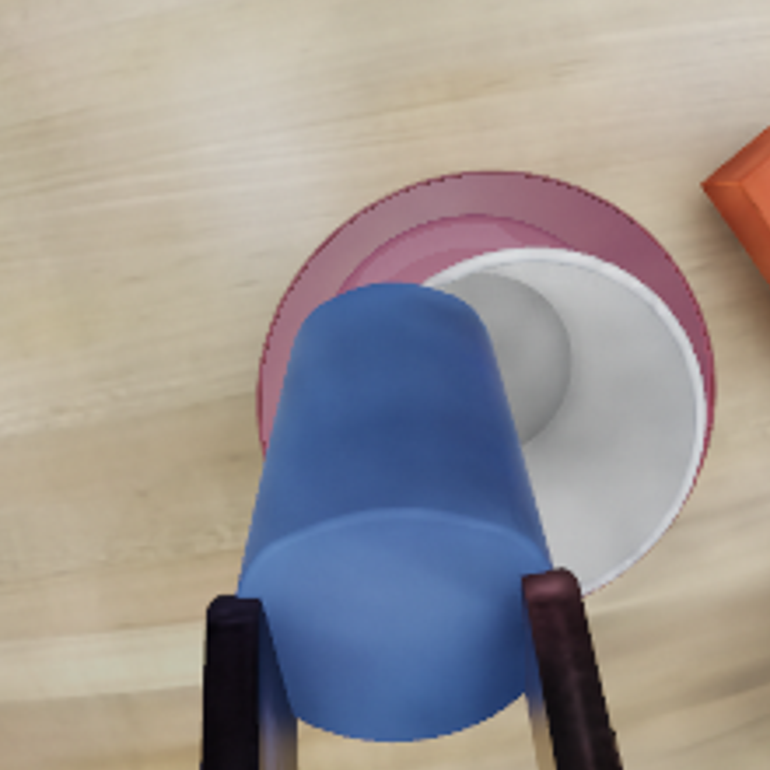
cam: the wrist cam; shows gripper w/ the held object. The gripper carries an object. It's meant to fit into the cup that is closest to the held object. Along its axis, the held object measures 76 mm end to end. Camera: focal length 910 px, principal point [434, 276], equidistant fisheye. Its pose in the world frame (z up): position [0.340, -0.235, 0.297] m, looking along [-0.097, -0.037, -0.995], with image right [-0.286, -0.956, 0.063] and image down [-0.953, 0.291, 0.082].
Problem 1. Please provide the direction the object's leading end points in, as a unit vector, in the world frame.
[0.24, -0.06, -0.97]
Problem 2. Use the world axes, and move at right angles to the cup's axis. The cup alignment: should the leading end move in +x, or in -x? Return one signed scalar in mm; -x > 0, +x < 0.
23.2
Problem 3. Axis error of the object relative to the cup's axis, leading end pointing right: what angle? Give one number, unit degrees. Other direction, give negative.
0
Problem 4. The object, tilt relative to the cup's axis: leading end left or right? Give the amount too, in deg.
0°
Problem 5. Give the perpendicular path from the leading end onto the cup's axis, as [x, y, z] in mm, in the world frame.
[-23.2, -20.8, 0.0]
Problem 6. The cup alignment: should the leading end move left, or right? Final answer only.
right
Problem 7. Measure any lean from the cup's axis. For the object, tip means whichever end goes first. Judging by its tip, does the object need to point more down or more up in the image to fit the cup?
down
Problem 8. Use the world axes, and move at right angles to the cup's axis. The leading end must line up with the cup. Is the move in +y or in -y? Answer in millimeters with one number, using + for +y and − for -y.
-20.8
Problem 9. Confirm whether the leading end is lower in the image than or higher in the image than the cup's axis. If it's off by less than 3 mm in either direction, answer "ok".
higher
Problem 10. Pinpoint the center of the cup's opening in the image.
[523, 442]
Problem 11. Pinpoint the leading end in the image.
[392, 372]
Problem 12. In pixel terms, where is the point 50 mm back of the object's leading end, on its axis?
[402, 519]
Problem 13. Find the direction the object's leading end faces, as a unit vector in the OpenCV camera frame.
[-0.07, -0.33, 0.94]
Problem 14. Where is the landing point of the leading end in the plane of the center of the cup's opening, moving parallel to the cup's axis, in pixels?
[392, 366]
